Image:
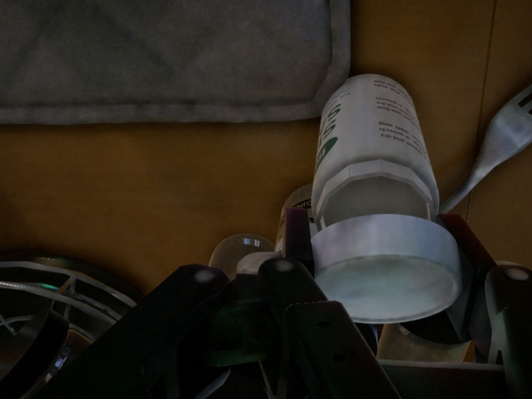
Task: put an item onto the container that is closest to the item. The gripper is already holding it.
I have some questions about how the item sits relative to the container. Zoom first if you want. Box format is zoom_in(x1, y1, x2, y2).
zoom_in(200, 149, 450, 399)
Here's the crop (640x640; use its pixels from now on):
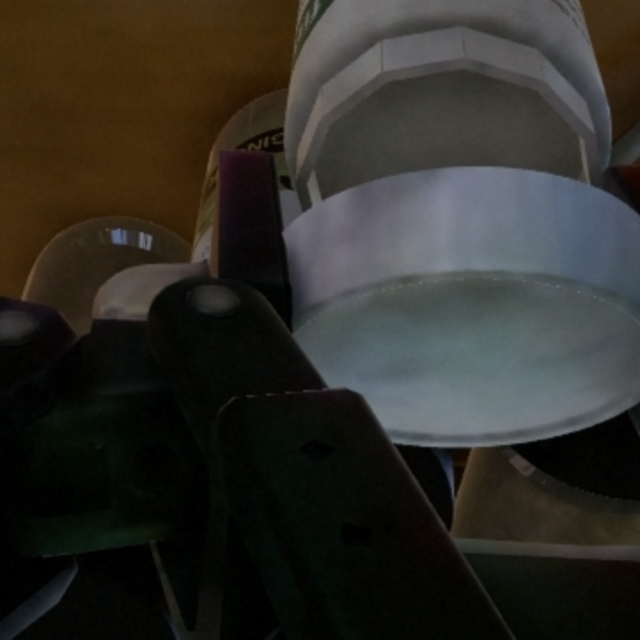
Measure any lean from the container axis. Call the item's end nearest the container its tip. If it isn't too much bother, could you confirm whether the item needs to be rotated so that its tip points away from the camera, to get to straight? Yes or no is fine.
Yes
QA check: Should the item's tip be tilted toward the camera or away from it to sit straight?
The tip should be tilted 25° away from the camera.
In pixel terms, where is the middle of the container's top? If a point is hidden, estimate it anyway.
(449,193)
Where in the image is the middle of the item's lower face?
(458,270)
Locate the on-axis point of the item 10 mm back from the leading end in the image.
(464,354)
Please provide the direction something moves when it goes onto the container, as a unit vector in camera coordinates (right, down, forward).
[0.12, -0.50, 0.86]
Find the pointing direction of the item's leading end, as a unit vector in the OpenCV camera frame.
[0.05, -0.81, 0.58]
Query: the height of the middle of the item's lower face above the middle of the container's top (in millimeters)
15.5
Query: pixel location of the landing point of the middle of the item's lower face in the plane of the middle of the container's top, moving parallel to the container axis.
(450,194)
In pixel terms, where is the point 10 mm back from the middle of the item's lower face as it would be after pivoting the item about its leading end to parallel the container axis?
(464,327)
